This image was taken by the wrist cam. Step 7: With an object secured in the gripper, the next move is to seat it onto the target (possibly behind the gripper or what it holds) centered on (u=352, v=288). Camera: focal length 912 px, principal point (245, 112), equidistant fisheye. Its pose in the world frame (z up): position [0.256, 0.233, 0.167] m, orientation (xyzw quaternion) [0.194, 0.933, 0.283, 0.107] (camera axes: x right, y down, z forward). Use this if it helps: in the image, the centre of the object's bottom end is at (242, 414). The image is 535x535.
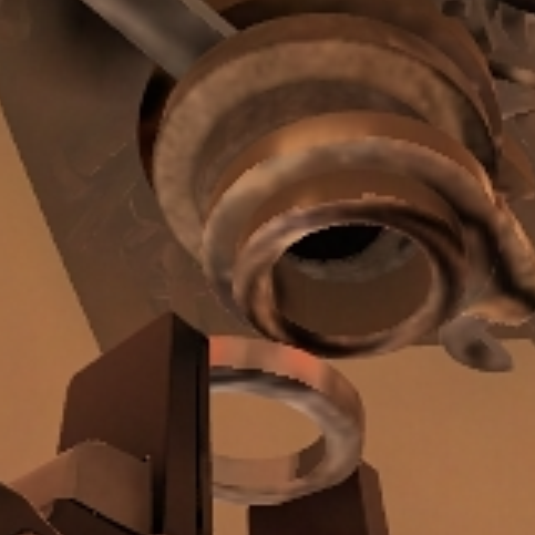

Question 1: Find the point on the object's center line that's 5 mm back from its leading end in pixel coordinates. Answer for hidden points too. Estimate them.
(239, 441)

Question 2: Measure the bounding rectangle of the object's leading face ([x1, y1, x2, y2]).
[123, 337, 363, 476]

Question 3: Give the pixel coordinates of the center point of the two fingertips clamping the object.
(228, 421)

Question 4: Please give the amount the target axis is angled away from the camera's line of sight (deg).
46°

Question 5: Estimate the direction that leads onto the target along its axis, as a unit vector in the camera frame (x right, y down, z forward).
[0.09, -0.57, 0.82]

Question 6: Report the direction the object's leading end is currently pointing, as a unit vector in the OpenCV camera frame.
[0.10, -0.58, 0.80]

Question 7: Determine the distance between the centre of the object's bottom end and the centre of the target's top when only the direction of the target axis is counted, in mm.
16 mm

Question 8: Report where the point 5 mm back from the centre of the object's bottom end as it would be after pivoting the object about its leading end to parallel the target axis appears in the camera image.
(239, 441)

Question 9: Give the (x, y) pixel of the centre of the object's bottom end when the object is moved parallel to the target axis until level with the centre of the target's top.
(251, 333)

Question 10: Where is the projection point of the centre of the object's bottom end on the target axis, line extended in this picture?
(351, 371)

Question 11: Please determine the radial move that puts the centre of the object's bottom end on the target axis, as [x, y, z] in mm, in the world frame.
[-18.7, -4.2, 0.0]

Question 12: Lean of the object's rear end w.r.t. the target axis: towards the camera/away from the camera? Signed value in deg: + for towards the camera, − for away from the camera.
-1

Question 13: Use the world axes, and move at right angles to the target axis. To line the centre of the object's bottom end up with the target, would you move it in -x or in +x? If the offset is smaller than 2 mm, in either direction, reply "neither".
-x

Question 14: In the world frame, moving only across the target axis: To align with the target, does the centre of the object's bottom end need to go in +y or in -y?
-y

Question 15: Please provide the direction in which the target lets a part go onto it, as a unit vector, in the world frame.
[0.00, 0.00, -1.00]

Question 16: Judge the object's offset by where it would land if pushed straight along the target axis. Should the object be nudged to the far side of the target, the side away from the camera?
No
